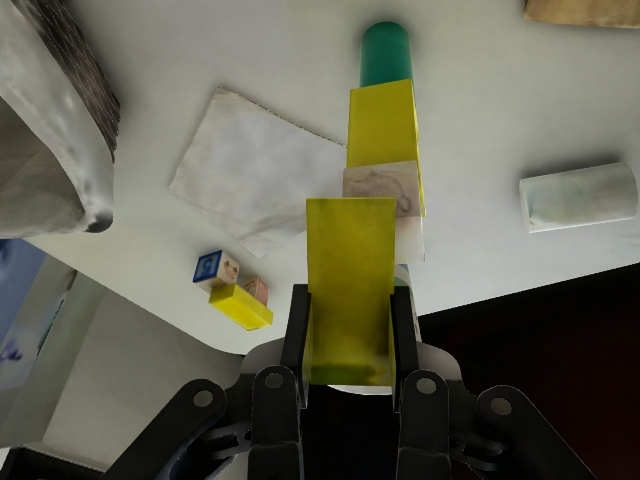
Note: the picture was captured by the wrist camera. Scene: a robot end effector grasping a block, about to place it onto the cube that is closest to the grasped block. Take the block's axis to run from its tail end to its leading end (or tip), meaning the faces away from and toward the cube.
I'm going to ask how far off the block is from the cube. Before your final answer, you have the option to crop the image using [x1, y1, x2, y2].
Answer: [190, 130, 480, 420]
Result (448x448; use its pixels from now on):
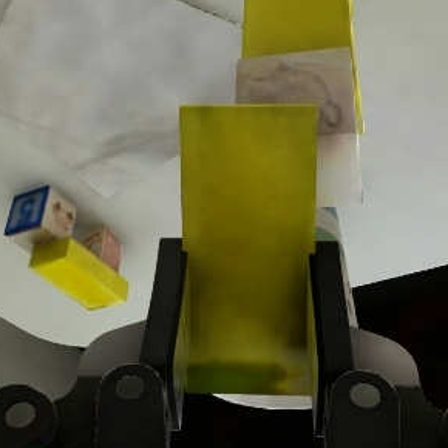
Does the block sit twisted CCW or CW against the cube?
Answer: It sits twisted 9° CW.
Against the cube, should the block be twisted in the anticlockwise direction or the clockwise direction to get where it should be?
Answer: anticlockwise
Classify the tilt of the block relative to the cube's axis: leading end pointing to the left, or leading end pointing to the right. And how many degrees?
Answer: left, 1°
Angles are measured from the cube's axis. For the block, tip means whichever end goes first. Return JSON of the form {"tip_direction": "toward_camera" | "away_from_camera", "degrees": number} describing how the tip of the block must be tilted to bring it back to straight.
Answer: {"tip_direction": "toward_camera", "degrees": 14}
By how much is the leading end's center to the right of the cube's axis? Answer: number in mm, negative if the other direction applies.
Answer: -12.1
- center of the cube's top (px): (300, 175)
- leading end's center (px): (249, 212)
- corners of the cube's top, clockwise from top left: (229, 143), (358, 131), (365, 205), (251, 214)
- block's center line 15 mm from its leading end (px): (248, 256)
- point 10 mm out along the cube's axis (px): (301, 209)
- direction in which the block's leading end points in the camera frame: [0.07, -0.61, 0.79]
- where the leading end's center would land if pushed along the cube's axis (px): (250, 179)
